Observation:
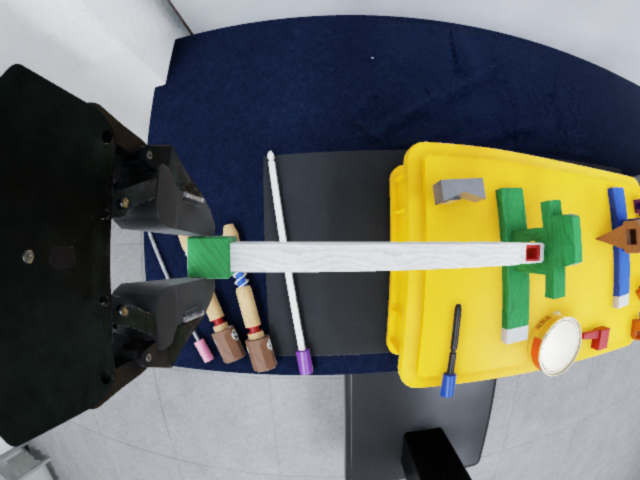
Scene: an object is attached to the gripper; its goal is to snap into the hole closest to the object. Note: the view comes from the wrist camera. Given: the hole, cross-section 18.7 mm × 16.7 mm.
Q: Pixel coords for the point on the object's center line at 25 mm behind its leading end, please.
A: [521, 252]

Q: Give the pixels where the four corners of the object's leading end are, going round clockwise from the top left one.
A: [534, 243], [544, 243], [543, 261], [533, 259]

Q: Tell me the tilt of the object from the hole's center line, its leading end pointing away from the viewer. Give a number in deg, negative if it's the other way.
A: 10

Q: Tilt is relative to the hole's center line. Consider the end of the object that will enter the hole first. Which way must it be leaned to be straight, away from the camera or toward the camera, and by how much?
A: Toward the camera, 10°

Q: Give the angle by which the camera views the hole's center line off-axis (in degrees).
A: 32

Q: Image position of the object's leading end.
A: [539, 252]

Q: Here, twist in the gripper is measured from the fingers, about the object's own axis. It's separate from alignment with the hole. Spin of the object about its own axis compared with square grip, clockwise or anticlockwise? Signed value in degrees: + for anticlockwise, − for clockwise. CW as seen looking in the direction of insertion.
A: -5

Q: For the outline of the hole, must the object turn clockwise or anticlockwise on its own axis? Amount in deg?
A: 4° anticlockwise

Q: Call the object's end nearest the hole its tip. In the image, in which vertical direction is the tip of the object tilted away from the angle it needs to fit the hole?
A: Down

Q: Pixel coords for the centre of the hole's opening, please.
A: [631, 236]

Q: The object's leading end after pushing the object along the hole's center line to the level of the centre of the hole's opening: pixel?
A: [629, 237]

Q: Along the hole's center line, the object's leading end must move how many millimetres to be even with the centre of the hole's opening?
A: Unclear at this size: about 153 to 196 mm. A closer look would settle it.
